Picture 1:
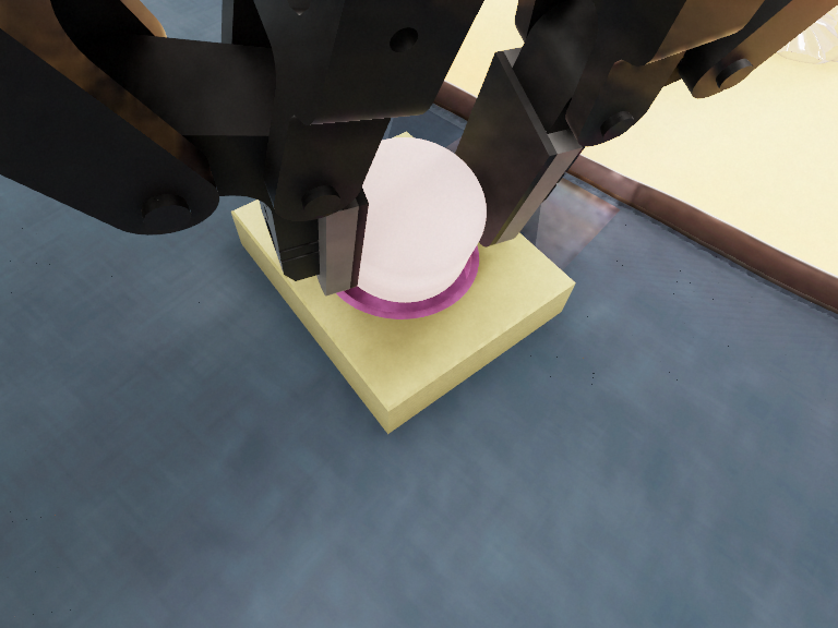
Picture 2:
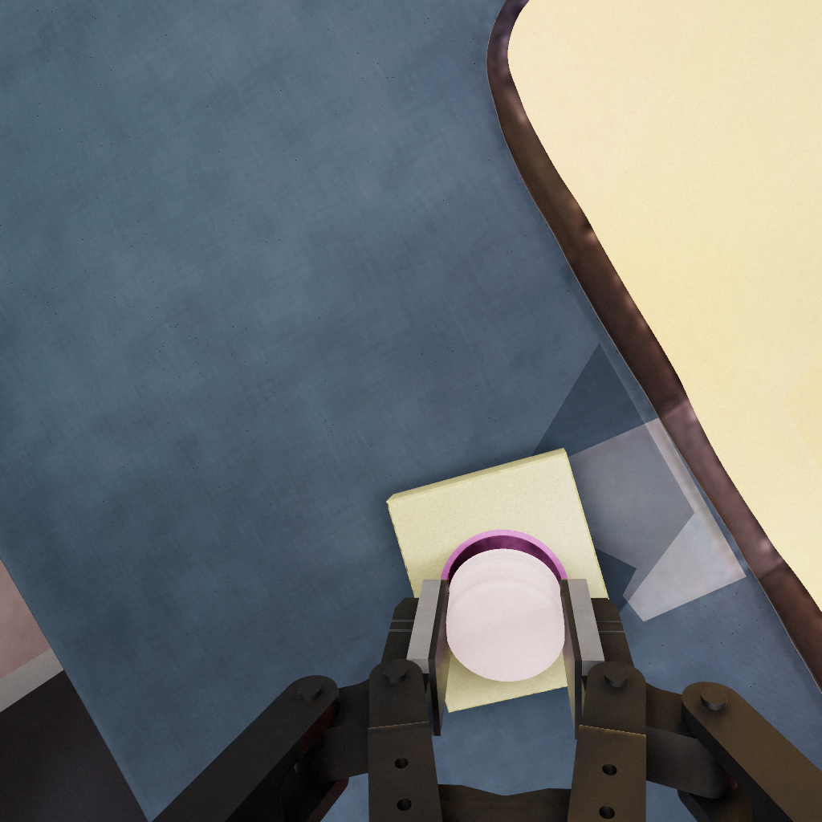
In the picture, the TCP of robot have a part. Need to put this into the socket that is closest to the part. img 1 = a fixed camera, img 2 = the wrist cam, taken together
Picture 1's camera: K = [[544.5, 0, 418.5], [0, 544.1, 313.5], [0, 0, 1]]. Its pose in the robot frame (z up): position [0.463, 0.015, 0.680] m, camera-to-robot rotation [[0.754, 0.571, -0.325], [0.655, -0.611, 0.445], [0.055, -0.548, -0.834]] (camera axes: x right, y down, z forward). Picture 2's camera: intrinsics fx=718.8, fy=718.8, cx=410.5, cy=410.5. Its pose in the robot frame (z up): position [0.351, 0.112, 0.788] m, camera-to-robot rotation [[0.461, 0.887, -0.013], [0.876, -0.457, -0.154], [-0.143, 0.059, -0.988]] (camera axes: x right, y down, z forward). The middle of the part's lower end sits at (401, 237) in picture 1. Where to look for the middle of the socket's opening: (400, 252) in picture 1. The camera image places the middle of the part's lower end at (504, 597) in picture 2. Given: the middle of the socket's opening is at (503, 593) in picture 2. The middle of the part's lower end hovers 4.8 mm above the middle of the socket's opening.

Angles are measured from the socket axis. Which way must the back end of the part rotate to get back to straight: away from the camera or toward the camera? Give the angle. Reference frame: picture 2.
Toward the camera, 16°

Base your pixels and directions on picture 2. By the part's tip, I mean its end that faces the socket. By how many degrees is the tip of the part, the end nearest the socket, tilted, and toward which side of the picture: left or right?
2° to the left
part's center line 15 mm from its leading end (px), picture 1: (411, 205)
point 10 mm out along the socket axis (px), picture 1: (401, 223)
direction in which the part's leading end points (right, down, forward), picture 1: [-0.17, 0.32, 0.93]
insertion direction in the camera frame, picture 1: [-0.06, 0.55, 0.83]
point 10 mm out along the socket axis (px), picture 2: (503, 604)
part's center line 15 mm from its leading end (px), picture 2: (504, 630)
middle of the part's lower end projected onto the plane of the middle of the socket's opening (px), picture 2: (504, 592)
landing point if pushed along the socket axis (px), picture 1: (400, 251)
